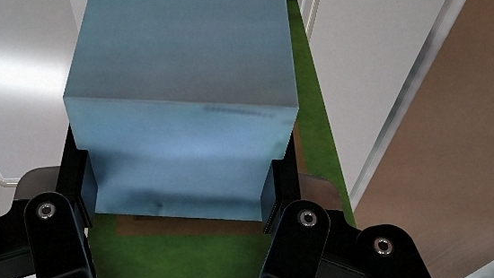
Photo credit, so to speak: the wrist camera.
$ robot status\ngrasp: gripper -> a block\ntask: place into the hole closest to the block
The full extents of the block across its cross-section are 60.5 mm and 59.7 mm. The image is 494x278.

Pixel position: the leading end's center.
[183, 148]
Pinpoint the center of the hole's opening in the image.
[212, 151]
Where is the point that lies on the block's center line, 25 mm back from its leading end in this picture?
[183, 105]
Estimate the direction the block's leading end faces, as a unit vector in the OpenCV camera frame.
[0.00, 0.58, 0.81]
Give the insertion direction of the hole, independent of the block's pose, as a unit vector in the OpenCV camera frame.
[-0.01, 0.60, 0.80]
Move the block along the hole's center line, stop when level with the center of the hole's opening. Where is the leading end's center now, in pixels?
[182, 157]
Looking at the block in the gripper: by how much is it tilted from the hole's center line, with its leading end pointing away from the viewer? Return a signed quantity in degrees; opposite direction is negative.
1
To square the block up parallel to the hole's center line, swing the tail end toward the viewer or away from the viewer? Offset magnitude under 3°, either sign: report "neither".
neither
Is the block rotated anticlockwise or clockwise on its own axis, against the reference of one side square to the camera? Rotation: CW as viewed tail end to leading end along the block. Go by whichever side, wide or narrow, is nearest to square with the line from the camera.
clockwise
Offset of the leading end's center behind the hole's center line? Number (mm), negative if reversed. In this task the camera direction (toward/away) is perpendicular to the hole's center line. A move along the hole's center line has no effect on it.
-4
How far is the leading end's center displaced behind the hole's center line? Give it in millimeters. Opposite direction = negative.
-4
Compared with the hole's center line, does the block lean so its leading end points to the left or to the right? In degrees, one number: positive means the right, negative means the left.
0
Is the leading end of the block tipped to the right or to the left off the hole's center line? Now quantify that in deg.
0°
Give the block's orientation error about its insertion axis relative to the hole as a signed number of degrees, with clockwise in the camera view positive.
4°
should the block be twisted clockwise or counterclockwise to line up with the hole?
counterclockwise
